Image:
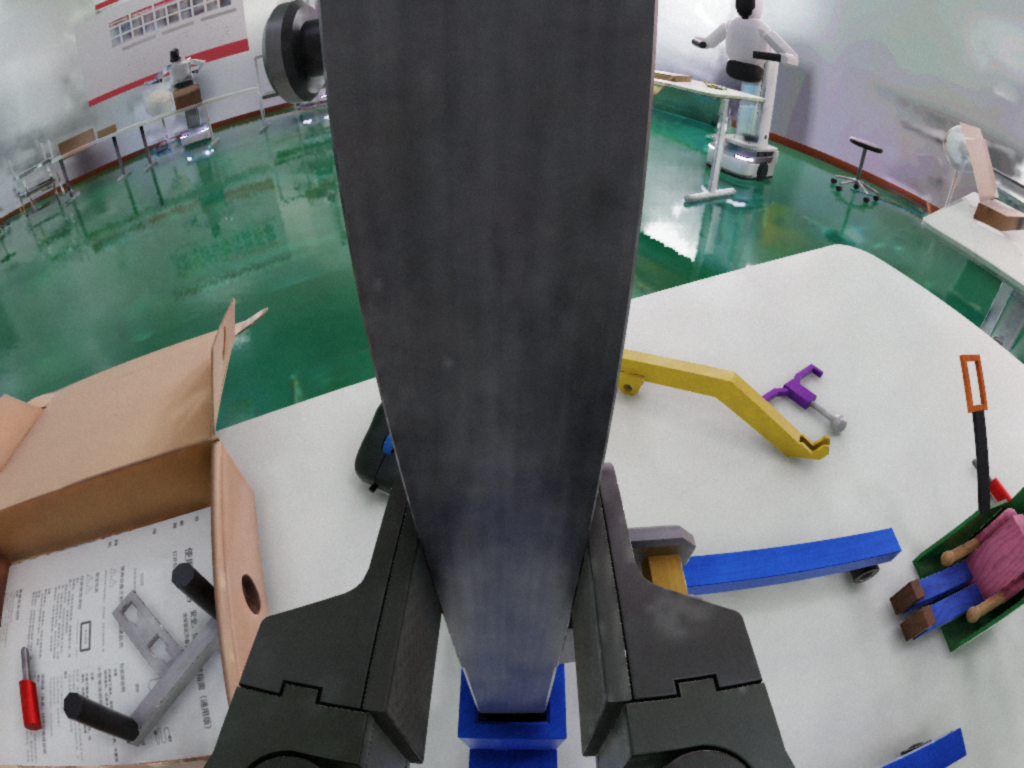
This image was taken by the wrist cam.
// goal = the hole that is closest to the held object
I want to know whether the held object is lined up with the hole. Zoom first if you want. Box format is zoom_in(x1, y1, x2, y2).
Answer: zoom_in(410, 580, 590, 760)
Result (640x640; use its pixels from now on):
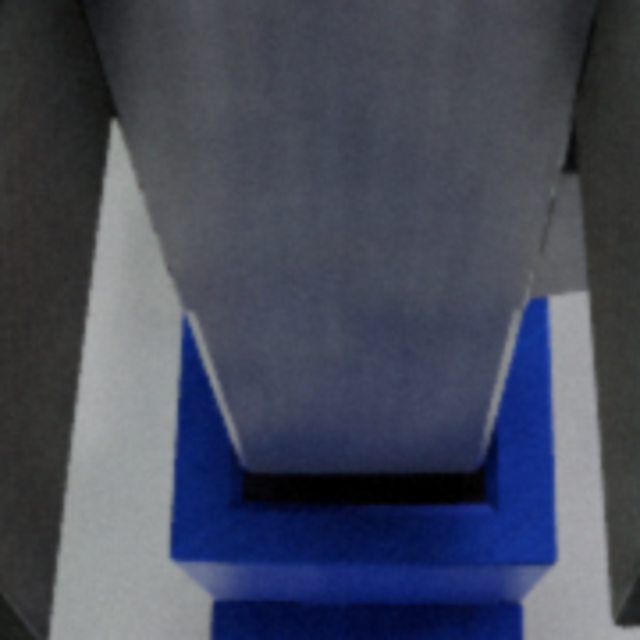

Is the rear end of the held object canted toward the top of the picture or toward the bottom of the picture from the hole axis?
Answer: Up

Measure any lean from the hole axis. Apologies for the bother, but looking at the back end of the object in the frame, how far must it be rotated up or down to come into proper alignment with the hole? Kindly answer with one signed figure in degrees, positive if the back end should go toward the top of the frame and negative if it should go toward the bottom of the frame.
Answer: -2.3°

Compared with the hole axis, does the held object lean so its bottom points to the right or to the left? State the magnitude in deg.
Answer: Left, 0.1 degrees

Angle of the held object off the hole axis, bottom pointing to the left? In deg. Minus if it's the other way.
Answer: 0.1

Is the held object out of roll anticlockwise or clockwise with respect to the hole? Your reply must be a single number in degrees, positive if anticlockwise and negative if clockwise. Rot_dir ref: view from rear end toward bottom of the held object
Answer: 1.0

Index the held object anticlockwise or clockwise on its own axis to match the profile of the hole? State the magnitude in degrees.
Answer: Clockwise, 1.0 degrees

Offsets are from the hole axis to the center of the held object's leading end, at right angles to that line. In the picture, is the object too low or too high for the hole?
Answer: It's too high in the picture.

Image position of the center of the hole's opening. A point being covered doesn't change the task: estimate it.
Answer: [365, 392]

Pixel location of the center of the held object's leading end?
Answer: [361, 367]

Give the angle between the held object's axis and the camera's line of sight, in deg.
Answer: 14.9 degrees

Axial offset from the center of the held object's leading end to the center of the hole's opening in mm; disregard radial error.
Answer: Hard to tell from nearly end-on: about 0 to 15 mm. A look from the side would help.

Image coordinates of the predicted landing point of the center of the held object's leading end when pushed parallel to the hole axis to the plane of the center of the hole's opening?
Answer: [362, 371]
